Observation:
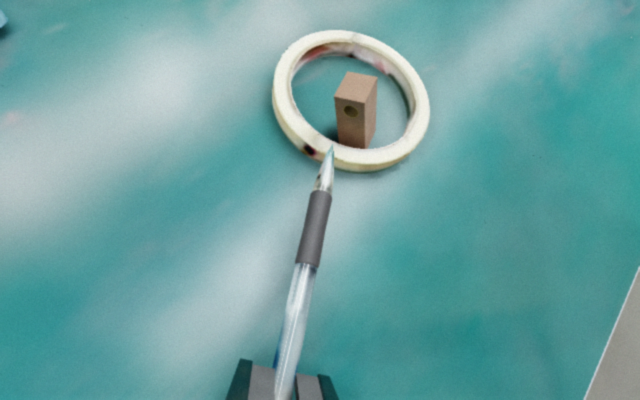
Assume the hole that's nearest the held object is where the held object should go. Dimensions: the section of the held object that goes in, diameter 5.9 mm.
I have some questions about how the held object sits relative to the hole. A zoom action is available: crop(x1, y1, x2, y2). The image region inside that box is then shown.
crop(270, 40, 430, 200)
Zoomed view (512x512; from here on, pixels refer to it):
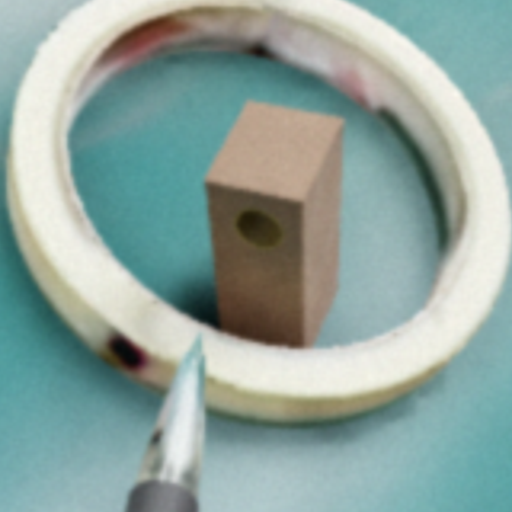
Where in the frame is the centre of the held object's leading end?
[199, 333]
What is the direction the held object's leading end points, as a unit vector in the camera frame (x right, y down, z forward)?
[0.19, -0.89, 0.42]
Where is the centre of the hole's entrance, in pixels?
[258, 229]
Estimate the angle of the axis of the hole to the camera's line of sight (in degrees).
49°
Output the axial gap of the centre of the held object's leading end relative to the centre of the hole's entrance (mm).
23.8 mm
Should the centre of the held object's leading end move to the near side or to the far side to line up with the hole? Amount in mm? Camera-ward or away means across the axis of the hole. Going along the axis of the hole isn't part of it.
Far side, 2.5 mm
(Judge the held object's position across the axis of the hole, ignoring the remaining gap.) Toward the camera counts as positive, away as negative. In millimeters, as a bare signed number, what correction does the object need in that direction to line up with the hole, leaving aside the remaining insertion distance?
-2.5
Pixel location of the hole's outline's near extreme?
[266, 214]
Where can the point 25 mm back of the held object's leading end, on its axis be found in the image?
[166, 488]
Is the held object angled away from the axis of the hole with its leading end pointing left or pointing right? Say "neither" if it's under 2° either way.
Left
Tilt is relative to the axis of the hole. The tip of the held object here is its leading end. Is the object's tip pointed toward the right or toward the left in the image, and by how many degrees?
Toward the left, 13°
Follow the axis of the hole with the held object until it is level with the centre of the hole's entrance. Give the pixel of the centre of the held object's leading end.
[259, 216]
